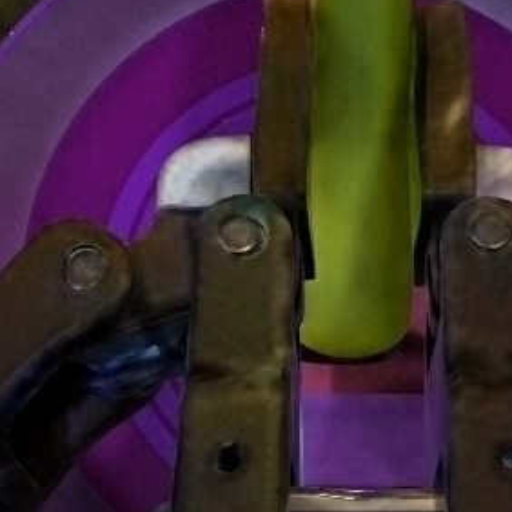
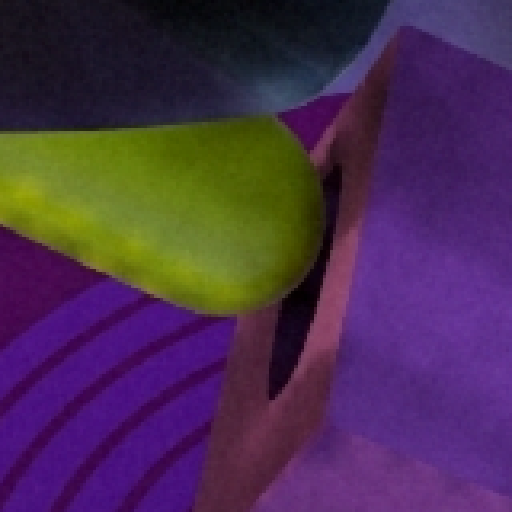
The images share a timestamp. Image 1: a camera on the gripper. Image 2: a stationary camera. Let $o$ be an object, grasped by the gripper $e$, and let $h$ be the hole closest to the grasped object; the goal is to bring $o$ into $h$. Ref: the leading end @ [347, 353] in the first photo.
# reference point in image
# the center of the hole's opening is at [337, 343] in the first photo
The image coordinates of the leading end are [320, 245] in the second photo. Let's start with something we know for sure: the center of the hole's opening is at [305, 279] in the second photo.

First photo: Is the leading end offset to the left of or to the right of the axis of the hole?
Right
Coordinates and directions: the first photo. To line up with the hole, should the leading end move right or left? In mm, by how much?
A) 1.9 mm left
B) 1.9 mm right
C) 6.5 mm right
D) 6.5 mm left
A
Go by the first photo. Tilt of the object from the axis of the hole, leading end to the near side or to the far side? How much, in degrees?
Near side, 1°
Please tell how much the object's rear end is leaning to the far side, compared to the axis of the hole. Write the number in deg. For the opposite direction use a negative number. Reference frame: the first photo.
1
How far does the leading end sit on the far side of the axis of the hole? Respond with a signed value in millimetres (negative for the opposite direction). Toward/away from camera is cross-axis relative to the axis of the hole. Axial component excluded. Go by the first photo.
-2.8
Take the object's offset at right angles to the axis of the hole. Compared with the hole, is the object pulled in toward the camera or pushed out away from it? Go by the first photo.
Pulled in
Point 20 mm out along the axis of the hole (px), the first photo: [339, 265]
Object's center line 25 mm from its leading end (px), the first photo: [352, 253]
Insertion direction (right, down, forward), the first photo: [-0.02, 0.76, 0.65]
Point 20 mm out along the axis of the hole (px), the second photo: [98, 190]
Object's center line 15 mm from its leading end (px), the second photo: [164, 178]
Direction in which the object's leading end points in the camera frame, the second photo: [0.90, 0.38, 0.19]
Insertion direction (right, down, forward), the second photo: [0.90, 0.38, 0.22]
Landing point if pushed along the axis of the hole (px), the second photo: [321, 245]
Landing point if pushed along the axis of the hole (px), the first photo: [347, 353]
